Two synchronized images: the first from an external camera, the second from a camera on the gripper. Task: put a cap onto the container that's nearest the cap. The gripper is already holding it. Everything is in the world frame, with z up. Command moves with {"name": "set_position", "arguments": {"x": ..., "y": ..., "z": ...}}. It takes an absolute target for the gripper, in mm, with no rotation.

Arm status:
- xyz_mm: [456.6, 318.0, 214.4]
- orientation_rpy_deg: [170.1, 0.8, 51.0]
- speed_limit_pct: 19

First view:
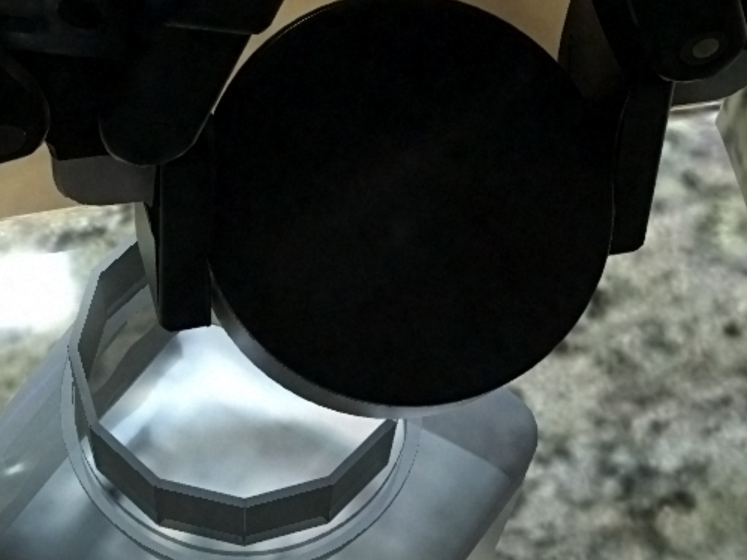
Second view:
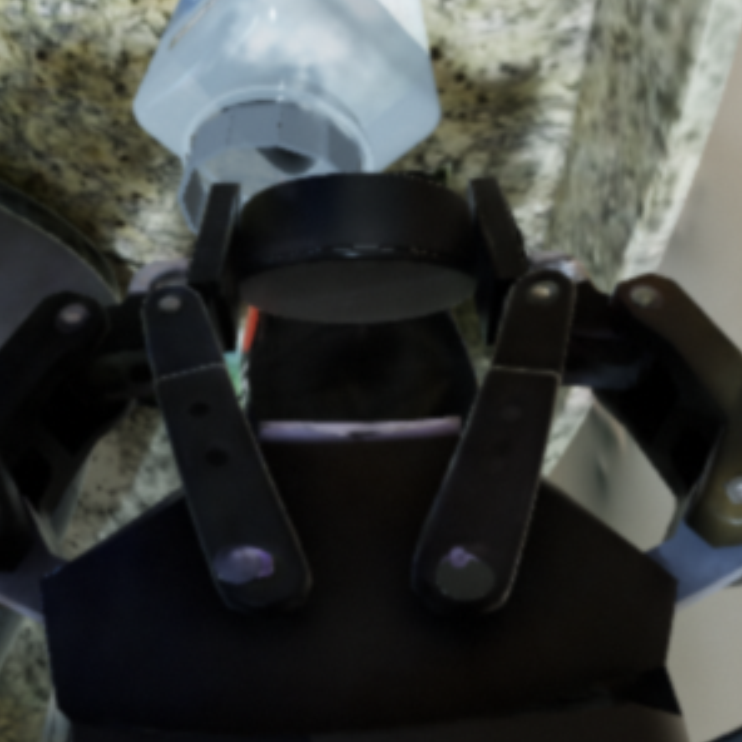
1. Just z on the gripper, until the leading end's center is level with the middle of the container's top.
{"name": "set_position", "arguments": {"x": 456.6, "y": 318.0, "z": 202.2}}

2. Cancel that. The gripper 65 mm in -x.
{"name": "set_position", "arguments": {"x": 391.6, "y": 318.0, "z": 214.4}}

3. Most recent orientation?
[170.1, 0.8, 51.0]
